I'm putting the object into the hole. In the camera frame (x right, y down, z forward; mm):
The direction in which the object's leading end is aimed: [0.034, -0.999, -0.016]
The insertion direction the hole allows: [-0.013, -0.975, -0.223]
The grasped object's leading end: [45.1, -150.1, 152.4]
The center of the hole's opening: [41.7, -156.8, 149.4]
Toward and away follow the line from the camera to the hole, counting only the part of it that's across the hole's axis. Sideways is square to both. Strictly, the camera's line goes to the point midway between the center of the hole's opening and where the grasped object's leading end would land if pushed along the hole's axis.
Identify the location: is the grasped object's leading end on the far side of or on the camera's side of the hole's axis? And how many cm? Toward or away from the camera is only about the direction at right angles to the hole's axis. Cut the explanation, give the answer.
0.22 cm to the far side
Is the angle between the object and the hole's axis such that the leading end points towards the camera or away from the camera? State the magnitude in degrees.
12° away
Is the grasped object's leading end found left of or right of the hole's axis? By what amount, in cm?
0.28 cm right
